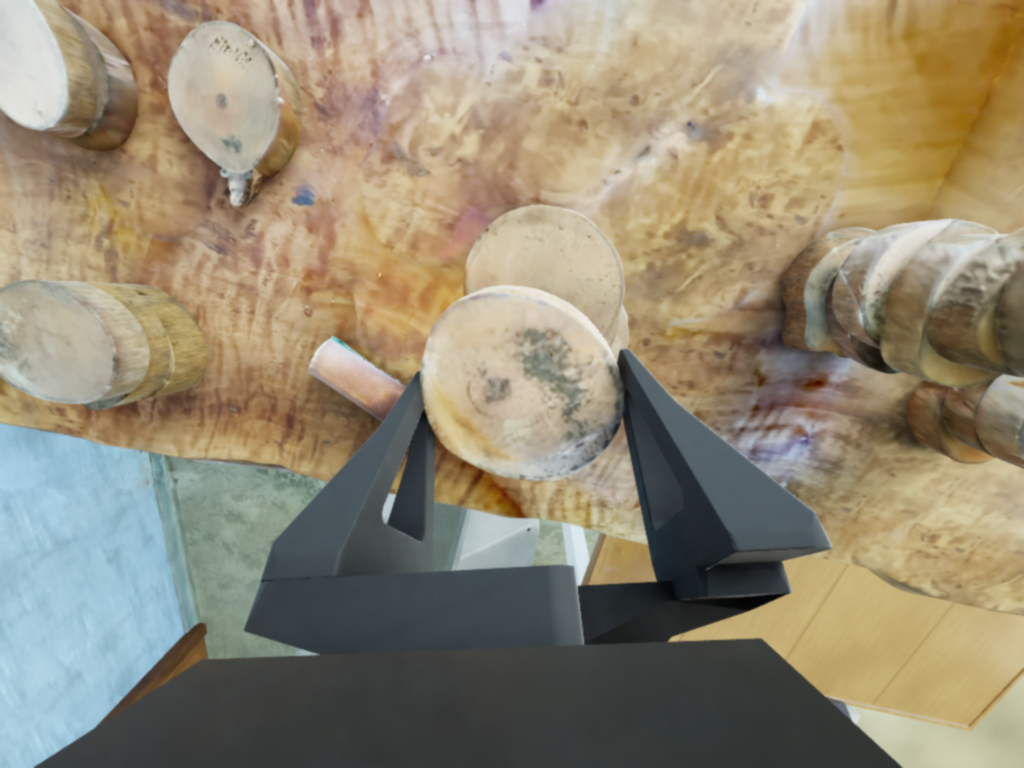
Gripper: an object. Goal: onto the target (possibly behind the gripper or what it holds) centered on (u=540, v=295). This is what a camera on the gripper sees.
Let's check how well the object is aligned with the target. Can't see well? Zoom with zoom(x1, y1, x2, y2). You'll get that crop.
zoom(380, 180, 810, 610)
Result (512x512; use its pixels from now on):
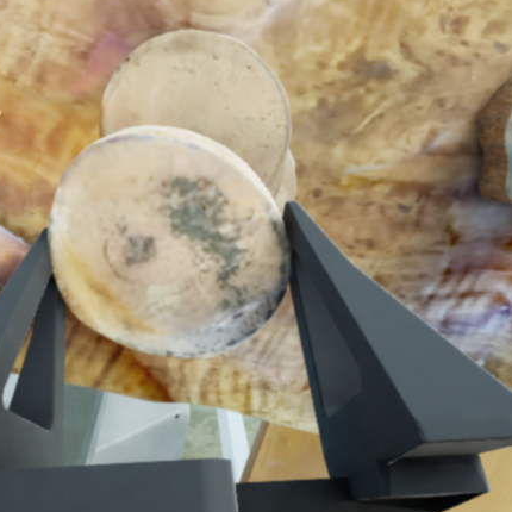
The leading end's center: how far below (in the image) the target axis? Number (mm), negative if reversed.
31.5
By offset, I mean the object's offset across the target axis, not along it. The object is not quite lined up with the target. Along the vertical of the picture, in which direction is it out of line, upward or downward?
Downward
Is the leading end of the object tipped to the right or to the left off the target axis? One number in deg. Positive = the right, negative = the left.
-1
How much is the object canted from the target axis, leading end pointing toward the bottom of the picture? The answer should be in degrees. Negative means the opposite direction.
-3
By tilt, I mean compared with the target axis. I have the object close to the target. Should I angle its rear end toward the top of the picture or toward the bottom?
Top
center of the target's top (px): (191, 137)
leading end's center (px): (174, 231)
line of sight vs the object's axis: 19°
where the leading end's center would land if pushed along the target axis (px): (174, 218)
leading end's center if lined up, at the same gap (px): (193, 140)
